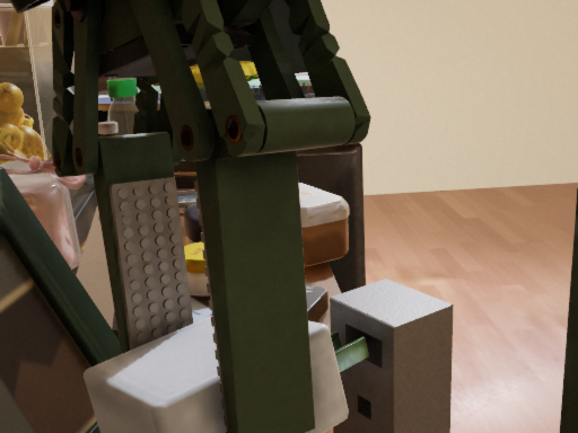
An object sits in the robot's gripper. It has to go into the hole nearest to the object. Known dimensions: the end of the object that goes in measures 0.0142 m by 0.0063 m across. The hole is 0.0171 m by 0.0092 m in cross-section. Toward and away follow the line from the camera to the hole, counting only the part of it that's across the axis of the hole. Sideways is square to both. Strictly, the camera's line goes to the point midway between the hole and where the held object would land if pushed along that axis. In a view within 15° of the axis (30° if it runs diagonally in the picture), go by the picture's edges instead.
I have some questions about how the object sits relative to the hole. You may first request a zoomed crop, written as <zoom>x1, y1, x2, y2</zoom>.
<zoom>270, 280, 400, 410</zoom>
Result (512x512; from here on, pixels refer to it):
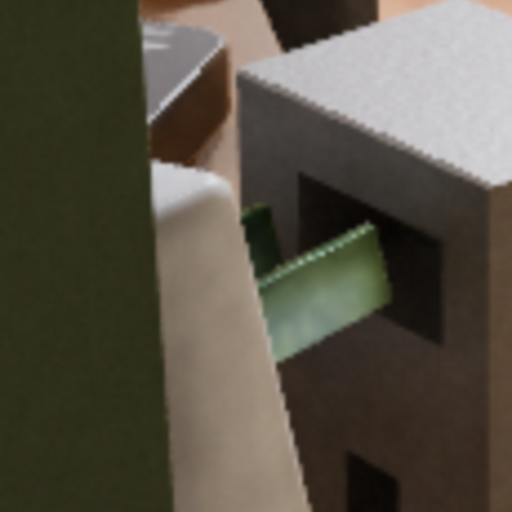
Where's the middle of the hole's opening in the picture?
(368,257)
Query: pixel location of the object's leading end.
(325,249)
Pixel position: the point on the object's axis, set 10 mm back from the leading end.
(229,299)
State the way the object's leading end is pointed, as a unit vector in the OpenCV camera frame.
[0.78, -0.28, 0.55]
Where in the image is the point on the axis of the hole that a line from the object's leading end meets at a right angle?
(327,273)
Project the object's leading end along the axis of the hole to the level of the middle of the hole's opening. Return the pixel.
(366,234)
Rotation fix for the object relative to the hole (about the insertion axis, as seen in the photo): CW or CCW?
CW
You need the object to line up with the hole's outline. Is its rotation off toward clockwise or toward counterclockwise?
It's off toward counterclockwise.
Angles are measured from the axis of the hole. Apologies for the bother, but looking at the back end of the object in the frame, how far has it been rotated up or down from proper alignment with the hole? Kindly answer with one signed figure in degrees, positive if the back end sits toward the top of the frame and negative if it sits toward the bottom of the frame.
-5.2°
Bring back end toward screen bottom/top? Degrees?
Toward screen top, 5.2°
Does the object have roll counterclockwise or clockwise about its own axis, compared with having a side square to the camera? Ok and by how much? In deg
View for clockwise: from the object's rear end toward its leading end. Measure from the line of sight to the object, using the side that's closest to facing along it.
Clockwise, 25.0°
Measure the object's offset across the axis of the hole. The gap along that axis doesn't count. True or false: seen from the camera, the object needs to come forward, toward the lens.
False
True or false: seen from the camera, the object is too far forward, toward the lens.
True
